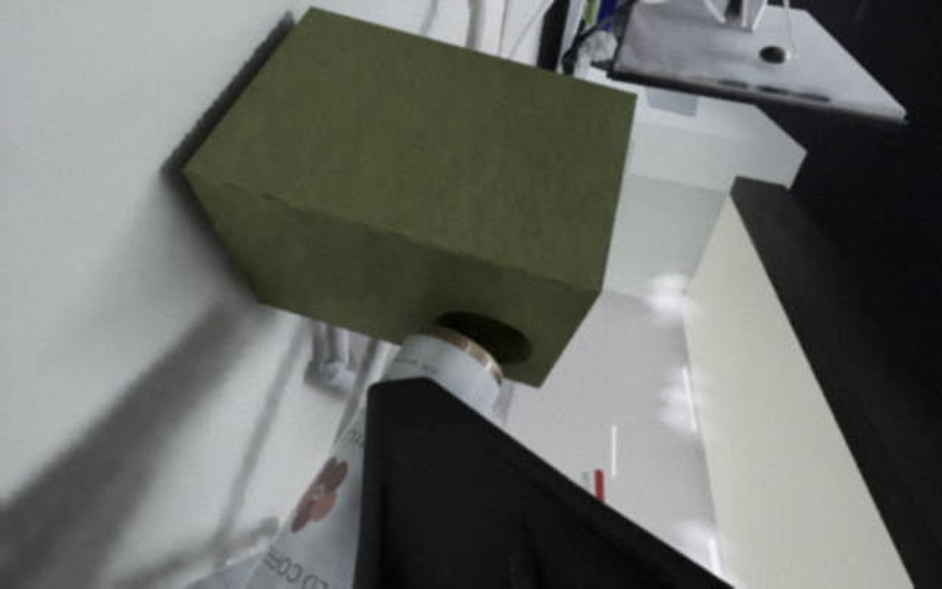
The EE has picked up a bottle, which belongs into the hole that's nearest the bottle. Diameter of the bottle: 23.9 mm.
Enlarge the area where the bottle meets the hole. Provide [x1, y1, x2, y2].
[180, 69, 700, 589]
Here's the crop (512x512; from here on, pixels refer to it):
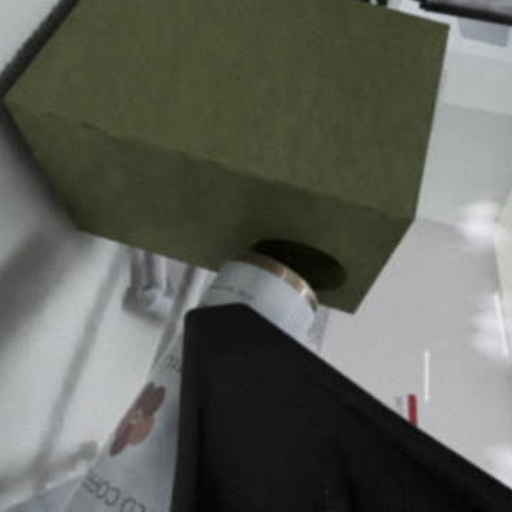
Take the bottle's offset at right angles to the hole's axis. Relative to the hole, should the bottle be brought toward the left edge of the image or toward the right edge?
It should be brought toward the right edge.
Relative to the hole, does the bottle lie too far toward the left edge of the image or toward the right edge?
It lies too far toward the left edge.
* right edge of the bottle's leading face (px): [319, 305]
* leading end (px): [274, 281]
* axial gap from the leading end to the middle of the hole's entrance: 6.2 mm
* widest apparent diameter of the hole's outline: 103 px
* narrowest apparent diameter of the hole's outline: 44 px
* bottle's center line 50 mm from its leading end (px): [145, 500]
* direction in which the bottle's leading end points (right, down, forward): [0.46, -0.74, 0.49]
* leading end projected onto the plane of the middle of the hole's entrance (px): [282, 257]
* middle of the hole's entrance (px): [297, 266]
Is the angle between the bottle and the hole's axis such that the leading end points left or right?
right
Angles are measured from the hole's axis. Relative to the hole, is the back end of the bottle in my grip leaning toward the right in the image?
No
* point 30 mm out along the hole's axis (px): [259, 390]
